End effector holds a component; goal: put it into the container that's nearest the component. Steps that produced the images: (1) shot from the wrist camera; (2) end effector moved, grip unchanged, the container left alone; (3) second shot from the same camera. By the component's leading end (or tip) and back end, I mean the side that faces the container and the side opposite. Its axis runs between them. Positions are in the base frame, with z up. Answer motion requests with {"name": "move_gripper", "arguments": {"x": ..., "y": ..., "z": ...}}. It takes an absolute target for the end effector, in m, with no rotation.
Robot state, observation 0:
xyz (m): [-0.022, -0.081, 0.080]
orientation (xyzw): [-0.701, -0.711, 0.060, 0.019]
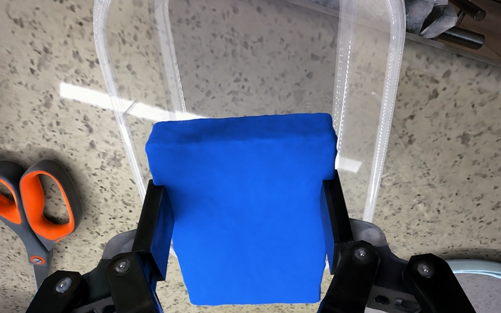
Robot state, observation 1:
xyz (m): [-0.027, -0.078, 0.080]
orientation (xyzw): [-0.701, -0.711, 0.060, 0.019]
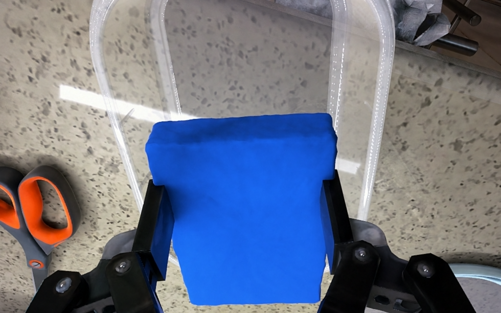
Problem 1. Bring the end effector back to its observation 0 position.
{"name": "move_gripper", "arguments": {"x": -0.022, "y": -0.081, "z": 0.080}}

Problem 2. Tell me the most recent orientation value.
[-0.701, -0.711, 0.060, 0.019]
